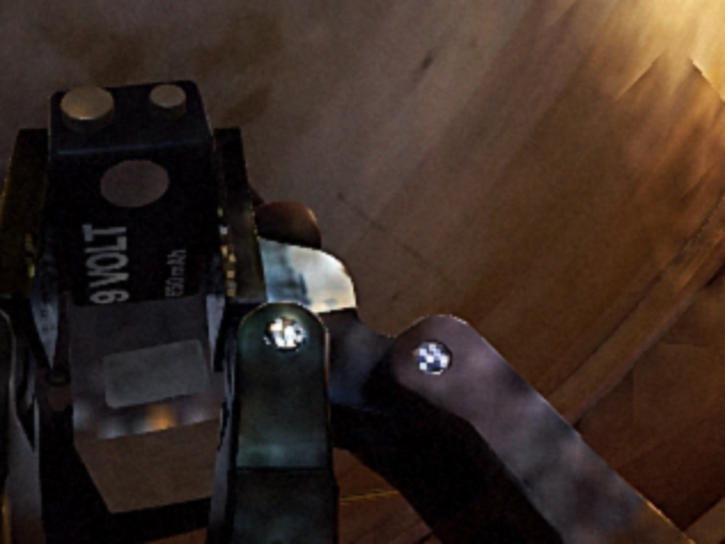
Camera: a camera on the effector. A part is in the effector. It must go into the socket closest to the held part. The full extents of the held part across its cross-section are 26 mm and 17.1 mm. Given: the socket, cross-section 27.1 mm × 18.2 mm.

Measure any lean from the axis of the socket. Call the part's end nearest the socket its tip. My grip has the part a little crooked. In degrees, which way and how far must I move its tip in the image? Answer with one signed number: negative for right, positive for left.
-7°
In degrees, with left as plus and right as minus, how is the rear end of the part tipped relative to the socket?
-7°
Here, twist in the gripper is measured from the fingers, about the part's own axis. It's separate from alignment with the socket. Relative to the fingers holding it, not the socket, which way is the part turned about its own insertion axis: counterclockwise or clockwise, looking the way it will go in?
Counterclockwise
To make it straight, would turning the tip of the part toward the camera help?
Yes
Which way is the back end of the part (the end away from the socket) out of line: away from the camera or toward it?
Toward it
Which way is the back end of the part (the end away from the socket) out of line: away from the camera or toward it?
Toward it
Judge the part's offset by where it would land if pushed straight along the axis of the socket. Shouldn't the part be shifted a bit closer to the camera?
No
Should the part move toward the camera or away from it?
away
